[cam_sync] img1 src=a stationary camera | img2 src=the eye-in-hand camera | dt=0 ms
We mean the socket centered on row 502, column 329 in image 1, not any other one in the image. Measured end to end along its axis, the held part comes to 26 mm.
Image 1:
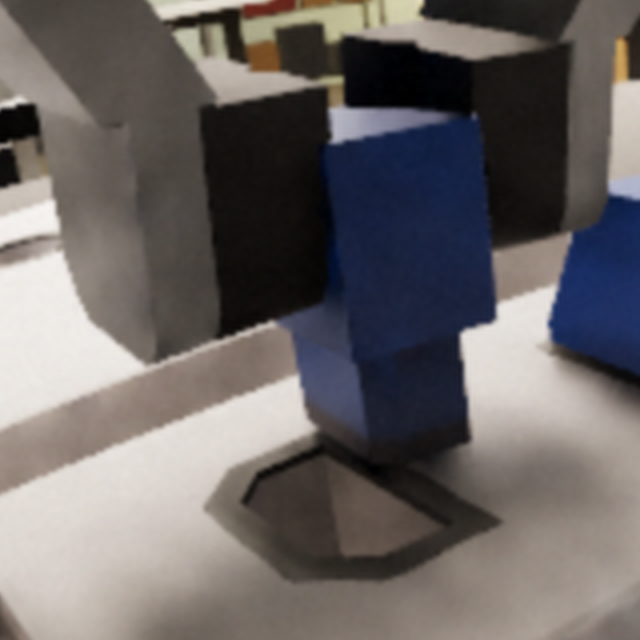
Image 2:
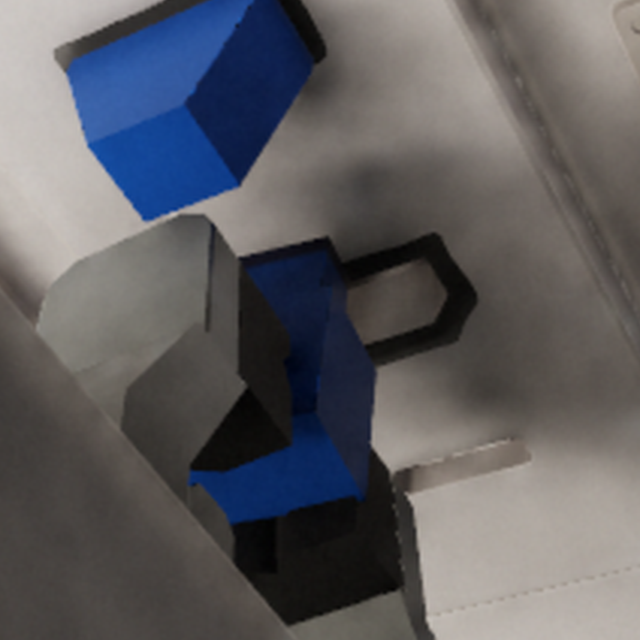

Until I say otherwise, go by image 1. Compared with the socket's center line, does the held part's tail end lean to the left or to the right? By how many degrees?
0 degrees
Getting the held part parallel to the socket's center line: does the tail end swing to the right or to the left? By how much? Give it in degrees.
0 degrees
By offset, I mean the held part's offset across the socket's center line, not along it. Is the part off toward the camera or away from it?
away
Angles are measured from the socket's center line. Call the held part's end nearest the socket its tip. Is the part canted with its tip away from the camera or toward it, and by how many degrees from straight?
Tip toward the camera, 2°
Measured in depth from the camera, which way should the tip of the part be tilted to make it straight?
Away from the camera
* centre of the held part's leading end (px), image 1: [379, 425]
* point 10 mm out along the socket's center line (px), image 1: [309, 383]
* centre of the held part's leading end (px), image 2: [271, 280]
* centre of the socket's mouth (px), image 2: [366, 314]
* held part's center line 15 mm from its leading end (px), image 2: [251, 386]
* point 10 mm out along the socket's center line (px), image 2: [363, 383]
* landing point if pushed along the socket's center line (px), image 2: [271, 274]
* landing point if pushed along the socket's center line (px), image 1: [381, 435]
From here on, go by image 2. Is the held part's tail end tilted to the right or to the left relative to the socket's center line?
left
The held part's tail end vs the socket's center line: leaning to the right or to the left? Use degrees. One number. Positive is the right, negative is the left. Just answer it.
-2
